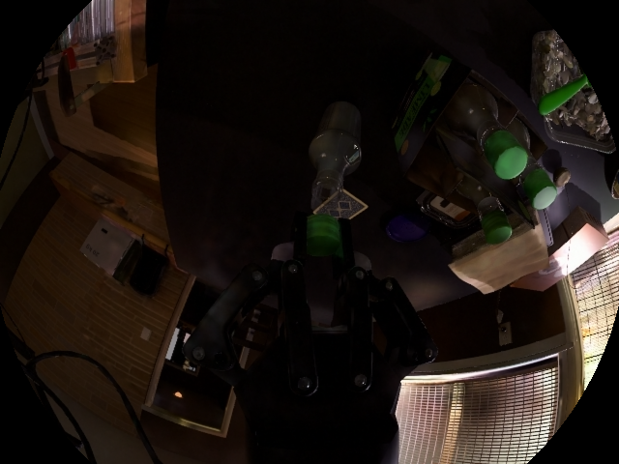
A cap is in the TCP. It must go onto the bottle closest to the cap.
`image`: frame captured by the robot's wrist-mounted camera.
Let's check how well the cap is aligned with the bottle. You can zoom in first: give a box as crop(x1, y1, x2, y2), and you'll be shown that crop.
crop(270, 190, 370, 290)
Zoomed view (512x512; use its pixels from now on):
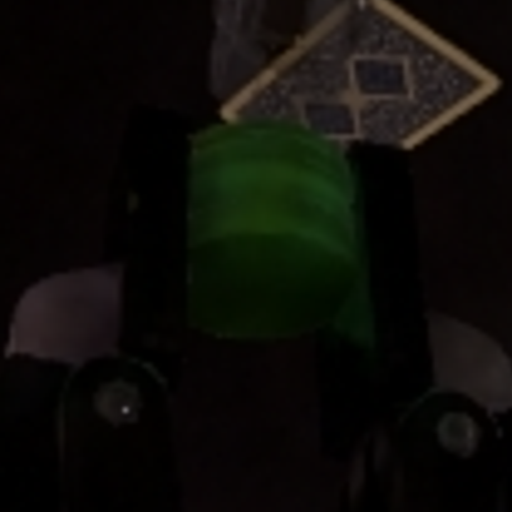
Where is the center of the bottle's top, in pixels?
(275, 83)
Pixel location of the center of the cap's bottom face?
(255, 180)
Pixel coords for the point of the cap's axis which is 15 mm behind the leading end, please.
(259, 275)
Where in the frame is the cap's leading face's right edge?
(348, 186)
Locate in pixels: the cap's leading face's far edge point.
(244, 235)
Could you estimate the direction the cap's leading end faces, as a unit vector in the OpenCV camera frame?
[0.00, -0.80, 0.60]
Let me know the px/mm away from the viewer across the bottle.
4.7
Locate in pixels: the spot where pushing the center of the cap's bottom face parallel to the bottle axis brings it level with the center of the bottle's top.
(276, 84)
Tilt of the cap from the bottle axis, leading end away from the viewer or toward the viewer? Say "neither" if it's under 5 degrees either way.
neither
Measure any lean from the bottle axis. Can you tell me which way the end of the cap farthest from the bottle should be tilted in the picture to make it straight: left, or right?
Left
